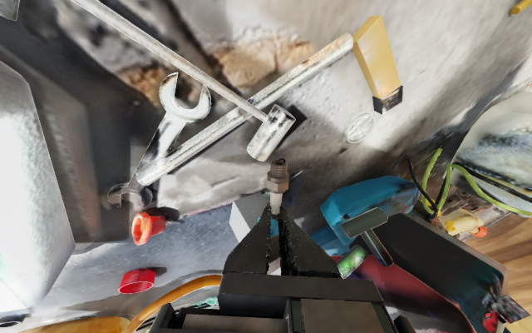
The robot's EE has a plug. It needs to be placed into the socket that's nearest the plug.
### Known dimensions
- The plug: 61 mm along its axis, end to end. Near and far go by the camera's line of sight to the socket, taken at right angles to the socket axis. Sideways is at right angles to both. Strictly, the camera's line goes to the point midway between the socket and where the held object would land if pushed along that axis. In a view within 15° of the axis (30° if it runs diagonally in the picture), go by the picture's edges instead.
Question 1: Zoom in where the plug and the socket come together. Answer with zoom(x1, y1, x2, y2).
zoom(220, 130, 350, 260)
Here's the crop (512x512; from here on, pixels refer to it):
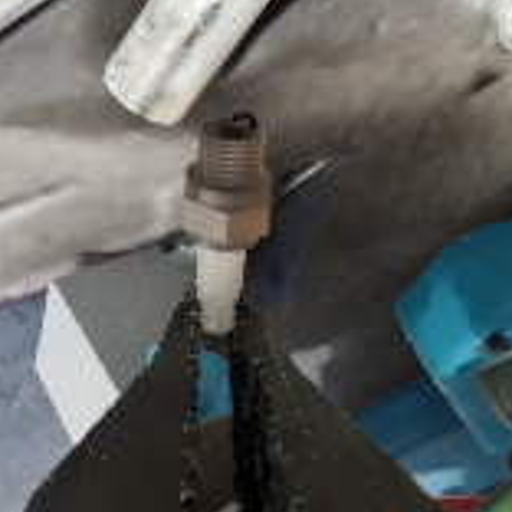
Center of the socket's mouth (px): [189, 379]
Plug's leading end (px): [213, 345]
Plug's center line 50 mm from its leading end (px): [229, 160]
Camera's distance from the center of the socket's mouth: 18.3 cm
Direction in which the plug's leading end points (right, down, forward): [-0.05, 0.92, 0.39]
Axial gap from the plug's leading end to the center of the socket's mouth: 22.7 mm
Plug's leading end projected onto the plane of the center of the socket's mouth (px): [191, 395]
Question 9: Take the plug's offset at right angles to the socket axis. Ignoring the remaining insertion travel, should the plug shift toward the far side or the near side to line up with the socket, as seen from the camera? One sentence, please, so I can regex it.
It should shift toward the far side.
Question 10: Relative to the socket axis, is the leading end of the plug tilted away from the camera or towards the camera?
Towards
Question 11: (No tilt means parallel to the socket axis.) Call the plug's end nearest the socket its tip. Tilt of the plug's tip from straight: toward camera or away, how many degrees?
Toward, 9.0°
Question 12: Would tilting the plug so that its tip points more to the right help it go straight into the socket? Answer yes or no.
no
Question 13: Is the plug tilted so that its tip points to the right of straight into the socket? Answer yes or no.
yes
